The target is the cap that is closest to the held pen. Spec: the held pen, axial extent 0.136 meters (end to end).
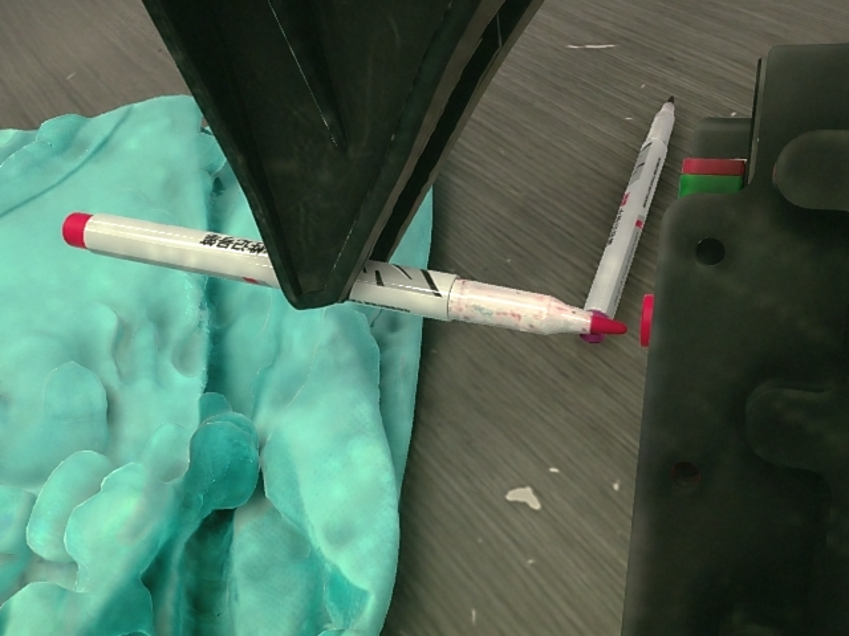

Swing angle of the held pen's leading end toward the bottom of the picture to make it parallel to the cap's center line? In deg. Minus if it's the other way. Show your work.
Leading end at [627, 330]
50 mm back along its center line: [393, 287]
If it were straight, that would be at [393, 308]
The difference has a component of 21.2 px toward the top of the picture
At about 4.57 px/mm, that's 21.2 / 4.57 = 4.6 mm
Its tail end leans asin(4.6 / 50) = 5° that way, so its leading end points toward the bottom of the picture
Answer: -5

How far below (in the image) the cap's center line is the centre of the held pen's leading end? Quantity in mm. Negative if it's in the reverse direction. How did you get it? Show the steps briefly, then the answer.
Leading end at [627, 330], cap at [642, 320]
Gap along the axis ≈ 2.6 mm
Pushed straight in, it lands at [640, 331]
Its miss has a component of 10.6 px toward the bottom of the picture
Scale that way ≈ 4.98 px/mm
Offset = 10.6 / 4.98 = 2.1 mm
Answer: 2.1
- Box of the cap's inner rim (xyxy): [640, 298, 644, 343]
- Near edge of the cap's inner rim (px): [641, 320]
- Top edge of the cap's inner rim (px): [644, 298]
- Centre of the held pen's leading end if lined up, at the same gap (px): [629, 319]
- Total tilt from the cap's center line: 6 degrees
